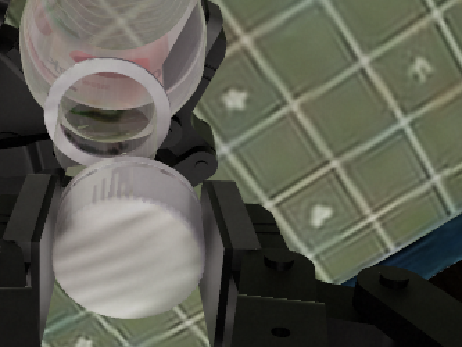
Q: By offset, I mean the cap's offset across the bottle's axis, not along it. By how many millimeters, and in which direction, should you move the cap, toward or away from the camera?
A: 1.5 mm toward the camera

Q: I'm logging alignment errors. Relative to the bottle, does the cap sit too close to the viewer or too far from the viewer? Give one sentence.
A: It sits too far from the viewer.

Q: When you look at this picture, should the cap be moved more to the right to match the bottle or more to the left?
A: left

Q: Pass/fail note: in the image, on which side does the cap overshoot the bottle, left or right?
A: Right
